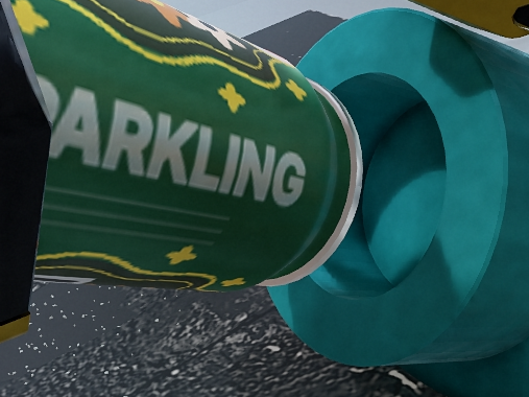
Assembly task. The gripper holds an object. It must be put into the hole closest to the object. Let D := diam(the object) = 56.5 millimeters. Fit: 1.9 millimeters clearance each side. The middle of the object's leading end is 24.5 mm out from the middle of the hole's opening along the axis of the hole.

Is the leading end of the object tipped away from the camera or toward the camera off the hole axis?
Away

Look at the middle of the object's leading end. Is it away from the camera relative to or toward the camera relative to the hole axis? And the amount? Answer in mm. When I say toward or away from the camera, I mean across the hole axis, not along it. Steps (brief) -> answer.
Leading end at [273, 180], hole at [357, 185]
Gap along the axis ≈ 24.5 mm
Pushed straight in, it lands at [344, 191]
Its miss has a component of 11.8 px away from the camera
Scale that way ≈ 2.56 px/mm
Offset = 11.8 / 2.56 = 4.6 mm
Answer: 4.6 mm away

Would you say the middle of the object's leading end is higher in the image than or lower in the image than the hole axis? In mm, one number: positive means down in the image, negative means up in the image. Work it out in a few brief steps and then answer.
Leading end at [273, 180], hole at [357, 185]
Gap along the axis ≈ 24.5 mm
Pushed straight in, it lands at [344, 191]
Its miss has a component of 7.0 px down in the image
Scale that way ≈ 3.75 px/mm
Offset = 7.0 / 3.75 = 1.9 mm
Answer: 1.9

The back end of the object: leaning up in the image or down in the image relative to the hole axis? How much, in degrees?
4° up

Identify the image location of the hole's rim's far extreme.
[287, 175]

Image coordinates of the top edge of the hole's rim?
[375, 72]

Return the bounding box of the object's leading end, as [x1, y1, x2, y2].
[196, 76, 363, 285]

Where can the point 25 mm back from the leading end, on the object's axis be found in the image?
[203, 163]

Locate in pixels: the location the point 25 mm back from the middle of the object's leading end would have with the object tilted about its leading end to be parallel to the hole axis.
[187, 167]
